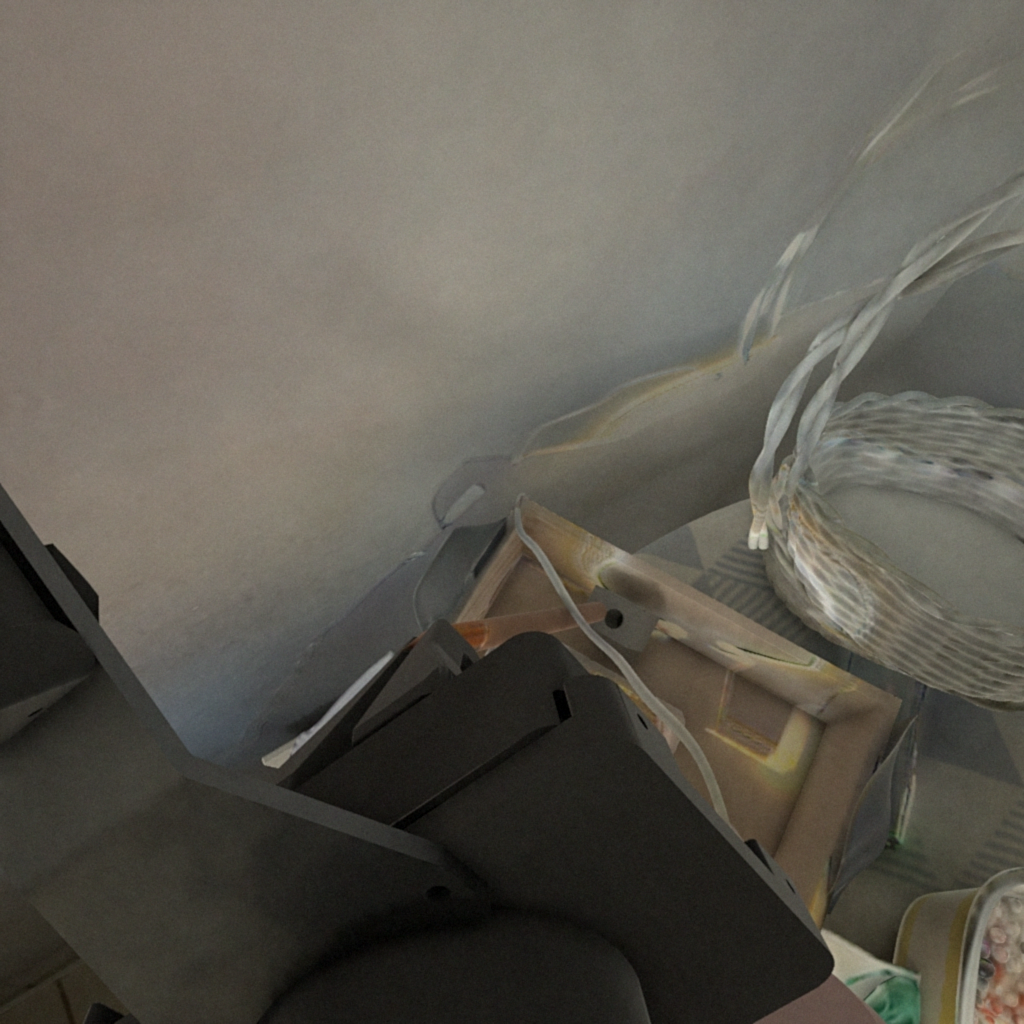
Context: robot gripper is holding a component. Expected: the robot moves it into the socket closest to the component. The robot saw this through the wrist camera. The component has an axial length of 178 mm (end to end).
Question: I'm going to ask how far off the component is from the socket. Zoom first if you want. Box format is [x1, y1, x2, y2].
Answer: [560, 560, 660, 660]
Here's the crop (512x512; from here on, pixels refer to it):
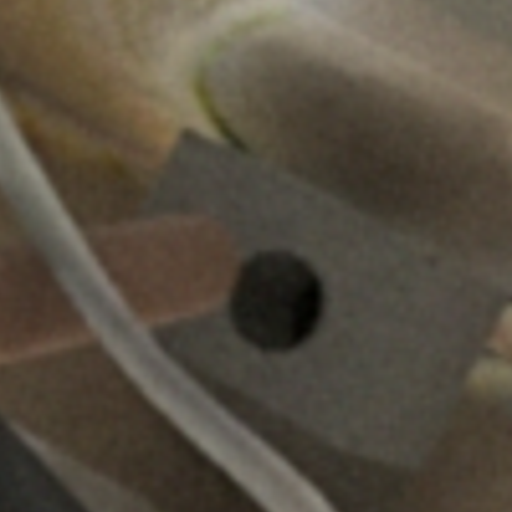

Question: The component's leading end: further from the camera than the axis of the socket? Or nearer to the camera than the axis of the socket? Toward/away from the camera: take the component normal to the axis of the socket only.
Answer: Nearer

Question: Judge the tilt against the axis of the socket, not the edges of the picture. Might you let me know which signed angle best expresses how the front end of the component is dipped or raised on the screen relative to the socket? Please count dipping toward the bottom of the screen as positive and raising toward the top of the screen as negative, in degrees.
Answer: -8°

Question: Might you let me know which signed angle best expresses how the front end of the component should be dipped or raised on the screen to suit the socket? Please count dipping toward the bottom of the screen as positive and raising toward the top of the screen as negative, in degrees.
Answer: +8°

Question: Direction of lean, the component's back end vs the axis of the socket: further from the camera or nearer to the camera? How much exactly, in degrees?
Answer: 10 degrees nearer

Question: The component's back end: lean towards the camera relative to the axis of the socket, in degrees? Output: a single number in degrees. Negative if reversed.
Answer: 10

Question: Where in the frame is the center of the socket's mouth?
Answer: [275, 300]

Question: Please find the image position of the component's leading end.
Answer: [192, 263]

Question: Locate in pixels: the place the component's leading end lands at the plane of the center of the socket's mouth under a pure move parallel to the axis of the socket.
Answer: [307, 303]
